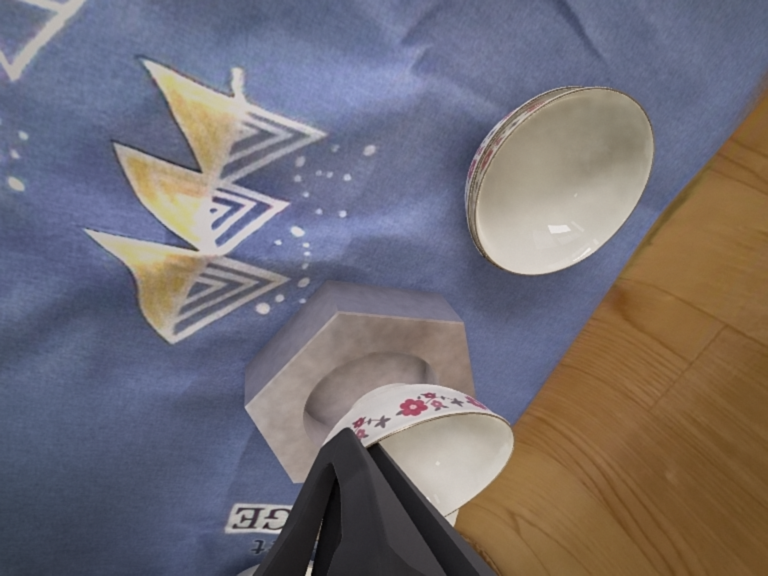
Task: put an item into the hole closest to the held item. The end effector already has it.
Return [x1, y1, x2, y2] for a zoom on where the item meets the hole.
[190, 110, 590, 510]
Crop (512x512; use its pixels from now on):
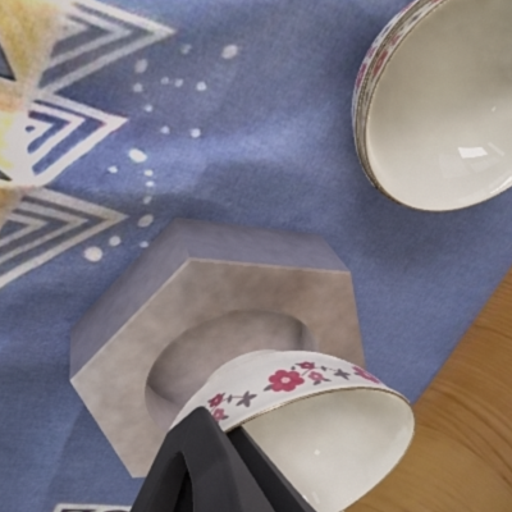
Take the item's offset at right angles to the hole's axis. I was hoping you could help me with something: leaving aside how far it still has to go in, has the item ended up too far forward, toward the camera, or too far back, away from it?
forward
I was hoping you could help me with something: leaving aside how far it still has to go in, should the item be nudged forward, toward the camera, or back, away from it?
back
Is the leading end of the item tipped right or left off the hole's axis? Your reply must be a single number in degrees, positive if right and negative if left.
-1
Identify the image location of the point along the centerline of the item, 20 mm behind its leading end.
(269, 432)
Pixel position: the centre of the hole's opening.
(236, 381)
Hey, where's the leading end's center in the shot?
(249, 385)
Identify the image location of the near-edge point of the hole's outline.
(211, 316)
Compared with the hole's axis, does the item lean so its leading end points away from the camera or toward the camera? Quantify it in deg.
8 deg toward
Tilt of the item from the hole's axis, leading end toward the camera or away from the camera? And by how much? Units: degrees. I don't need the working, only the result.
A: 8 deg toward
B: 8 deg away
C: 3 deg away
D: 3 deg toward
A
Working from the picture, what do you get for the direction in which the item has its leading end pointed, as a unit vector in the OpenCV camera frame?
[-0.33, -0.58, 0.74]
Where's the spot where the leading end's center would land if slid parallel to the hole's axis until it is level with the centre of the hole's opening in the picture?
(227, 327)
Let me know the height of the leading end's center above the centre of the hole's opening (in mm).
33.4
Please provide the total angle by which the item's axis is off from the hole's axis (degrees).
8
